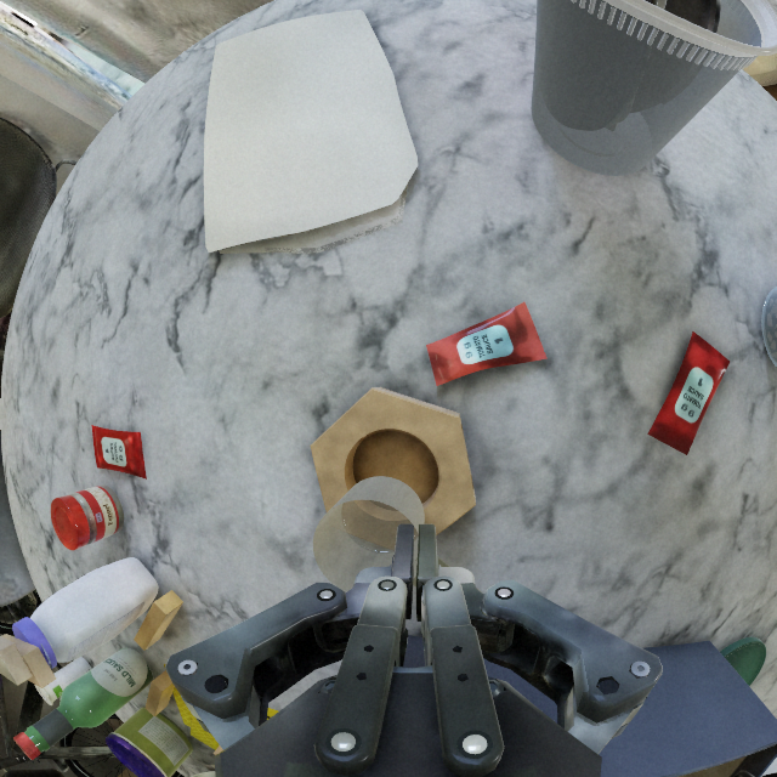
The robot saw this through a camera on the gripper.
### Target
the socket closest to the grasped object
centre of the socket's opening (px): [390, 476]
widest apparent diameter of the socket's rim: 96 px
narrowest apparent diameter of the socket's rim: 90 px
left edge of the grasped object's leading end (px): [342, 512]
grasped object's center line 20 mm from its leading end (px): [376, 528]
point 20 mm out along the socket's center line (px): [382, 486]
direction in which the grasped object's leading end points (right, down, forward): [0.13, 0.00, 0.99]
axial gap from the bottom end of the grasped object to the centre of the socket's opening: 2.8 mm
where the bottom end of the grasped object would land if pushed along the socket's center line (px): [383, 513]
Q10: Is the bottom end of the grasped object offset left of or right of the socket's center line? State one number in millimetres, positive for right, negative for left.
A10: -3.6
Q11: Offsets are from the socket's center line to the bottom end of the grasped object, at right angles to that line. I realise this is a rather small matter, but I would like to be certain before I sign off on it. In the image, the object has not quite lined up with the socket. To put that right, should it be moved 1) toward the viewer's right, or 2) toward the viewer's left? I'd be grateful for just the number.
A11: 1
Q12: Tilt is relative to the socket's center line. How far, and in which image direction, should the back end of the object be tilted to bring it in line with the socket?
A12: 4° to the left
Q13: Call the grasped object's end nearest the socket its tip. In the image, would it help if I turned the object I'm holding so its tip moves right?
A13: Yes
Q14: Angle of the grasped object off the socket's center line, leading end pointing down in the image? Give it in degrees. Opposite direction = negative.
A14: 1
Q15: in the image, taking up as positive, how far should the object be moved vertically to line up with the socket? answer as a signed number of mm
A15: +20.9 mm
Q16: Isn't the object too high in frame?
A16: No
